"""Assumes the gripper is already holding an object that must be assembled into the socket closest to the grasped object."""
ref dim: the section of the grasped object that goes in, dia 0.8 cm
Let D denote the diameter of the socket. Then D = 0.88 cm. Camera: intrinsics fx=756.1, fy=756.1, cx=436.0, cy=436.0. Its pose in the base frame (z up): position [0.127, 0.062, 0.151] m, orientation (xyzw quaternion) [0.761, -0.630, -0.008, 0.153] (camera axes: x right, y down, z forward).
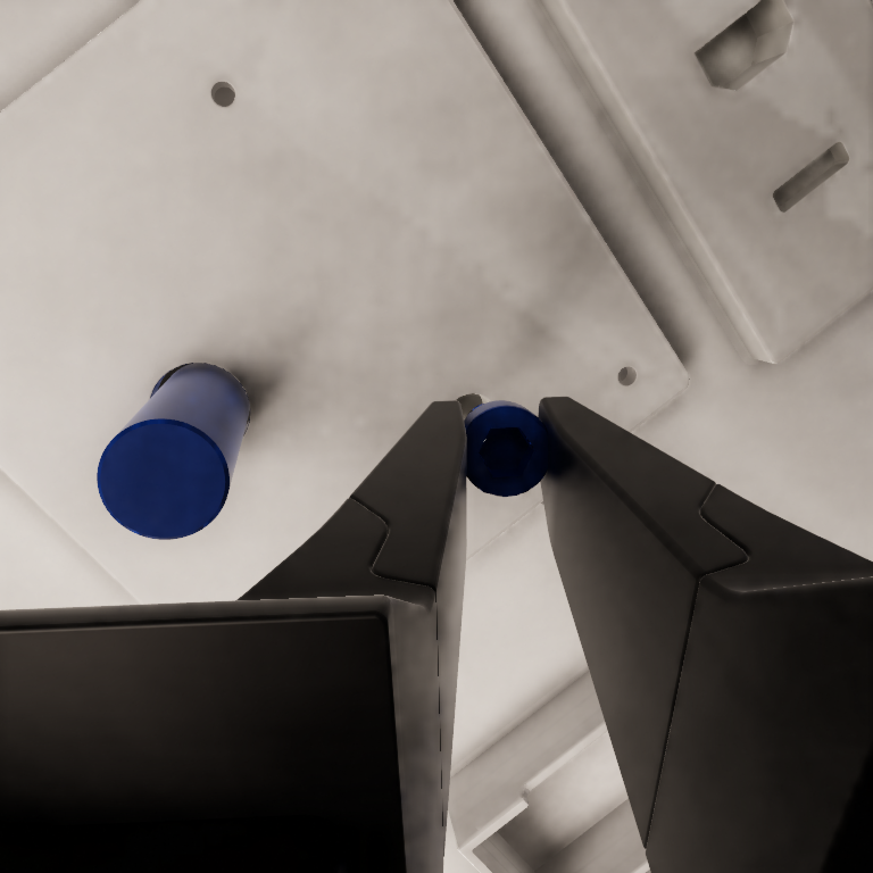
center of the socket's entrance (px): (471, 417)
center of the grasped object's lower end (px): (487, 426)
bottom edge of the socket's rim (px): (471, 439)
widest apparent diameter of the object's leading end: 47 px
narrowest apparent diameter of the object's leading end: 46 px
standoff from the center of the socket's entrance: 14.5 mm
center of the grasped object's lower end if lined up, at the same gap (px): (490, 435)
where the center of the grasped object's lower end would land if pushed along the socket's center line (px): (468, 408)

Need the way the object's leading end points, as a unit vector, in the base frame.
[-0.08, -0.18, -0.98]

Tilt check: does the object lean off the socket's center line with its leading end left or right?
right

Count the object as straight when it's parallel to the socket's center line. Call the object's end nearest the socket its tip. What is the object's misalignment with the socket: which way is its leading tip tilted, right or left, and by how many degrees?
Right, 9 degrees

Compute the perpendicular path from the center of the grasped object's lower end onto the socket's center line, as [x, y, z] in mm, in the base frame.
[-1.5, -0.9, 0.0]

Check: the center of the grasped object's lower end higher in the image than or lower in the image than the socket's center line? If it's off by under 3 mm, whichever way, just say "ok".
ok

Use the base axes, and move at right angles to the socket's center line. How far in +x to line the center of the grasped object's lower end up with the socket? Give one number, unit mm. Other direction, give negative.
-1.5

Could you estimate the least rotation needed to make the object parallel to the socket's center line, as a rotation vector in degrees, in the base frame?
[10, -4, 0]

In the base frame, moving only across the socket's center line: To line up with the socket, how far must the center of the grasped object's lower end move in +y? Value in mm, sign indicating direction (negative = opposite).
-0.9

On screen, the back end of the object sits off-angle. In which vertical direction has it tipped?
Up

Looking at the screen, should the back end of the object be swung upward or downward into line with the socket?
downward
